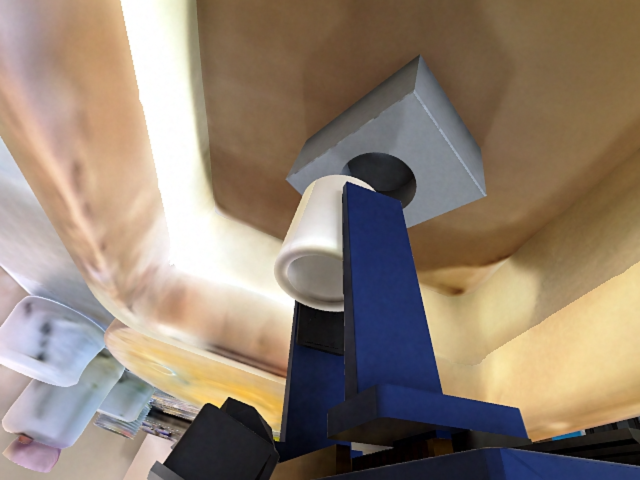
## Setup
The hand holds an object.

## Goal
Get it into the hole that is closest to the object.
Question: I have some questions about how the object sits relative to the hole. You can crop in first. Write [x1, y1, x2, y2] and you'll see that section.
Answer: [200, 90, 470, 360]
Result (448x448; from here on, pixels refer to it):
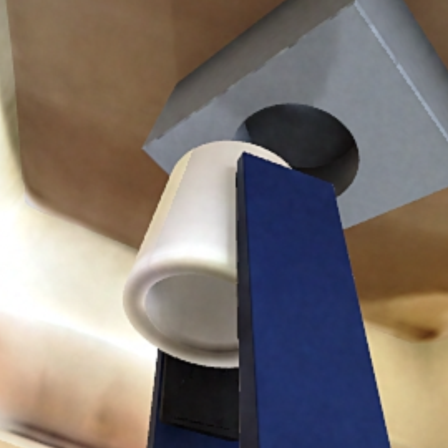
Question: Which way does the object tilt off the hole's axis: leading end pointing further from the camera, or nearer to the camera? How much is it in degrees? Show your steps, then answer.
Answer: Leading end at (235, 197)
30 mm back along its center line: (216, 267)
If it were straight, that would be at (212, 268)
The difference has a component of 2.5 px nearer to the camera
At about 2.36 px/mm, that's 2.5 / 2.36 = 1.1 mm
Its back end leans asin(1.1 / 30) = 2° that way, so its leading end points further from the camera
So: 2° further
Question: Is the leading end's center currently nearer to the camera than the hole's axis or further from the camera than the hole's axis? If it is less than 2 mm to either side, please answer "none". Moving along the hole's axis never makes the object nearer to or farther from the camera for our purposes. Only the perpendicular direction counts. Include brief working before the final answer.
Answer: Leading end at (235, 197), hole at (293, 159)
Gap along the axis ≈ 26.5 mm
Pushed straight in, it lands at (252, 146)
Its miss has a component of 2.9 px nearer to the camera
Scale that way ≈ 2.39 px/mm
Offset = 2.9 / 2.39 = 1.2 mm
So: none
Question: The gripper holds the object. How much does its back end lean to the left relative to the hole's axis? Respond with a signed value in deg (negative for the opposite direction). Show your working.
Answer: Leading end at (235, 197)
30 mm back along its center line: (216, 267)
If it were straight, that would be at (212, 268)
The difference has a component of 3.4 px to the right
At about 3.69 px/mm, that's 3.4 / 3.69 = 0.9 mm
Its back end leans asin(0.9 / 30) = 2° that way, so its leading end points to the left
So: -2
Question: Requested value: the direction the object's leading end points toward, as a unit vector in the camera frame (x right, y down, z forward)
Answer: [0.22, -0.70, 0.69]
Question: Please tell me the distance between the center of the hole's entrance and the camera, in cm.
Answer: 19.3 cm
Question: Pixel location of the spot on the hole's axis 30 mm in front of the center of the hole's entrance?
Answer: (279, 219)
